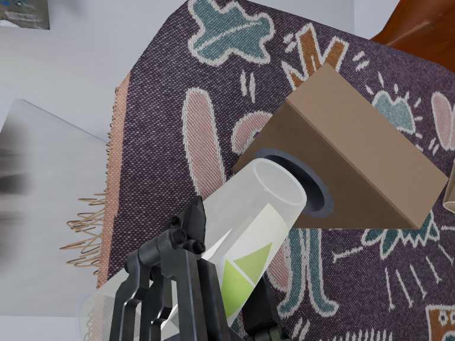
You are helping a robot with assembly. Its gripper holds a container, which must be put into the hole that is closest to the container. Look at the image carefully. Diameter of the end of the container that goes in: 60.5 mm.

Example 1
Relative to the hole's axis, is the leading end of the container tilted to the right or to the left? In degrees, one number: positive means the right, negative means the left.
-3
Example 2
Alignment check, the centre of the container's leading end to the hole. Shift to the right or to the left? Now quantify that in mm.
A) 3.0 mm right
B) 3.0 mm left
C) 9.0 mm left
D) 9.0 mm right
D
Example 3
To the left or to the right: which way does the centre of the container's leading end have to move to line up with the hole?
Right
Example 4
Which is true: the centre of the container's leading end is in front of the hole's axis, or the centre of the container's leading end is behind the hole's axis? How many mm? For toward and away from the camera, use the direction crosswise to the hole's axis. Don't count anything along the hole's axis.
2.3 mm behind
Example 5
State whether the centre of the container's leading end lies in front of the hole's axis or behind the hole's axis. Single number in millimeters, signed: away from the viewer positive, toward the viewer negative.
+2.3
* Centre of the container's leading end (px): (277, 180)
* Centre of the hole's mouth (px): (289, 184)
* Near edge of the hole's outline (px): (303, 170)
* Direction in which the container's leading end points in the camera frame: [0.66, -0.69, 0.31]
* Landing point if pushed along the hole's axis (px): (280, 177)
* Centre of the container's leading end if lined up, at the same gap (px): (286, 186)
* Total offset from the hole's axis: 9.3 mm
